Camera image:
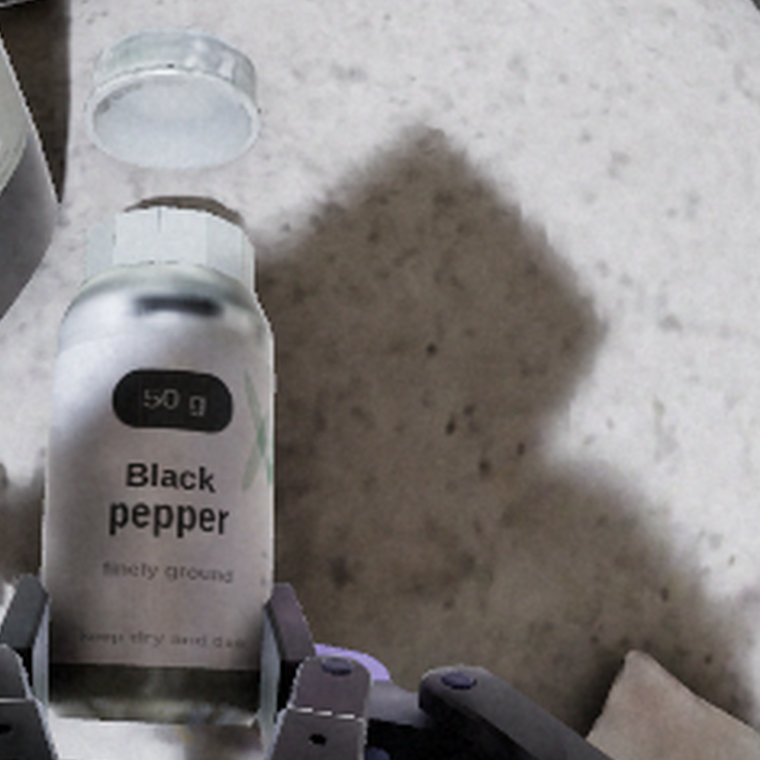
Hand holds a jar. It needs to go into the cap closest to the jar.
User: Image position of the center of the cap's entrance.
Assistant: (172, 124)
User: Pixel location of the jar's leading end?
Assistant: (168, 250)
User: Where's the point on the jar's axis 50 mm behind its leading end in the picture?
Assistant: (161, 473)
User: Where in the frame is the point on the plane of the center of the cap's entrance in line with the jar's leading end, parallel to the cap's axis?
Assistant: (173, 113)
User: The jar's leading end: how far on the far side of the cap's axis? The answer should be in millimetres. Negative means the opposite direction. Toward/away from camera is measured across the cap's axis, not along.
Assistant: -4.5
